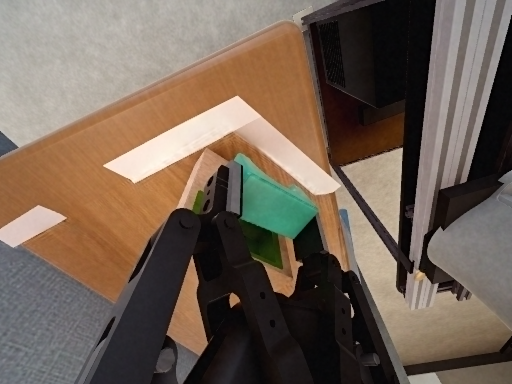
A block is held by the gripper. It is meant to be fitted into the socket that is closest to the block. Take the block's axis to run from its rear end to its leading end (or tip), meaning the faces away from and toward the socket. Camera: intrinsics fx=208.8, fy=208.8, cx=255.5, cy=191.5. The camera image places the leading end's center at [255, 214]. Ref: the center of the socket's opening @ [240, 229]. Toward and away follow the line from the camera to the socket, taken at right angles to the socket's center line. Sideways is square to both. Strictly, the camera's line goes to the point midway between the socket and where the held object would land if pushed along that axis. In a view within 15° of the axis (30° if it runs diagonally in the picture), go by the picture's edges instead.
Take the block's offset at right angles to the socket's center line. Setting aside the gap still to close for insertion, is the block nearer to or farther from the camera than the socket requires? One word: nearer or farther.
farther
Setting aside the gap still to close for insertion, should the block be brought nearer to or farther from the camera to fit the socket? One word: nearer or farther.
nearer
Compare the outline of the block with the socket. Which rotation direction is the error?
Counterclockwise
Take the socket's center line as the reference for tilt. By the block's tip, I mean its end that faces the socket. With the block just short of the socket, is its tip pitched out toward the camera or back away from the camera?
Out toward the camera
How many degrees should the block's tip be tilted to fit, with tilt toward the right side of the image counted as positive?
-6°
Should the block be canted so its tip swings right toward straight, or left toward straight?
Left
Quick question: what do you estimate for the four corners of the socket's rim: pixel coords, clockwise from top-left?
[206, 196], [271, 231], [276, 263], [197, 227]
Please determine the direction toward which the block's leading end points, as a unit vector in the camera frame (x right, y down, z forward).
[-0.57, 0.76, 0.30]
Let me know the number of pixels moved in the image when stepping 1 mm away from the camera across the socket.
0.9
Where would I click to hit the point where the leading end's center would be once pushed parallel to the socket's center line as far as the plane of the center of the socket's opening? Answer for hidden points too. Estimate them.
[242, 226]
